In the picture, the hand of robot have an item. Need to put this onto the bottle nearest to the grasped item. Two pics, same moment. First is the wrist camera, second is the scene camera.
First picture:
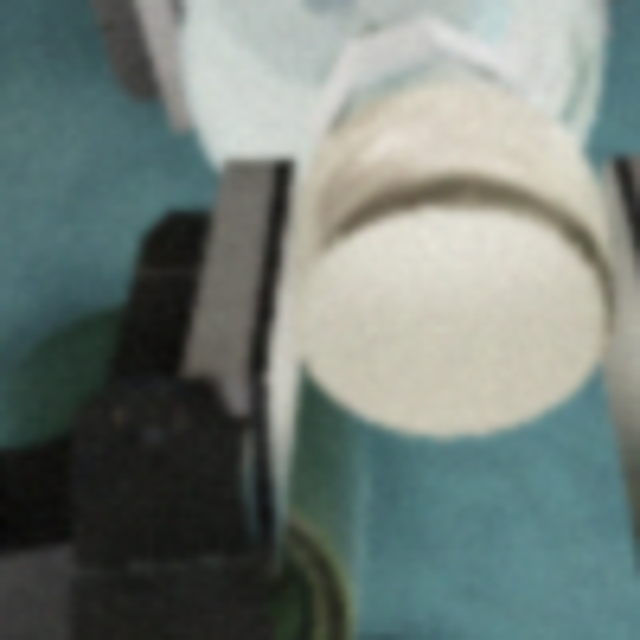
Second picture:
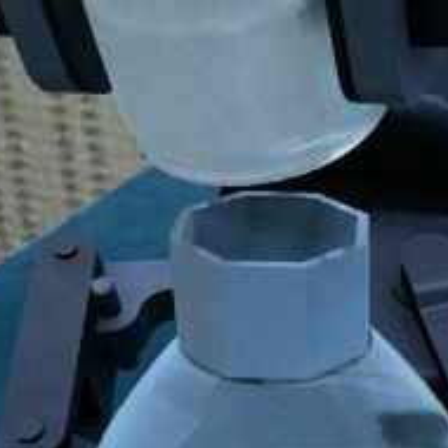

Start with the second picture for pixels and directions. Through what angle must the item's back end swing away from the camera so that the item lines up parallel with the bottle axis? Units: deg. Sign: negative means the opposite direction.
+15
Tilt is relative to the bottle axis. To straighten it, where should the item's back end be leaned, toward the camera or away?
It should be leaned away from the camera.
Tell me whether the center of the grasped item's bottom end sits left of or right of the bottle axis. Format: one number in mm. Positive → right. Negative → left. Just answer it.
0
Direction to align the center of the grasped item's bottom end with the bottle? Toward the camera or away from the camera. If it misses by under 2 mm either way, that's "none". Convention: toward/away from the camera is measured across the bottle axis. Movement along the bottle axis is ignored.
none
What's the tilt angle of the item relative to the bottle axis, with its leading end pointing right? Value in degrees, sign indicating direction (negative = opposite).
+11
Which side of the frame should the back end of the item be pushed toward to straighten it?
Right
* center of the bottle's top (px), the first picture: (432, 159)
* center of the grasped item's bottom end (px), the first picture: (447, 205)
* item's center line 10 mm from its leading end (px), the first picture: (451, 268)
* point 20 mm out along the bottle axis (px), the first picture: (454, 221)
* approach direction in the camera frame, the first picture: [-0.05, -0.18, 0.98]
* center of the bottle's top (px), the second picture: (272, 226)
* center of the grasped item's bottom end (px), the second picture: (264, 109)
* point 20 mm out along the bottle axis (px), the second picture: (263, 63)
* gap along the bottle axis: 15 mm
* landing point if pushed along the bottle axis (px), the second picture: (271, 226)
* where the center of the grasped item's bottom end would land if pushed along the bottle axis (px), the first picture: (431, 161)
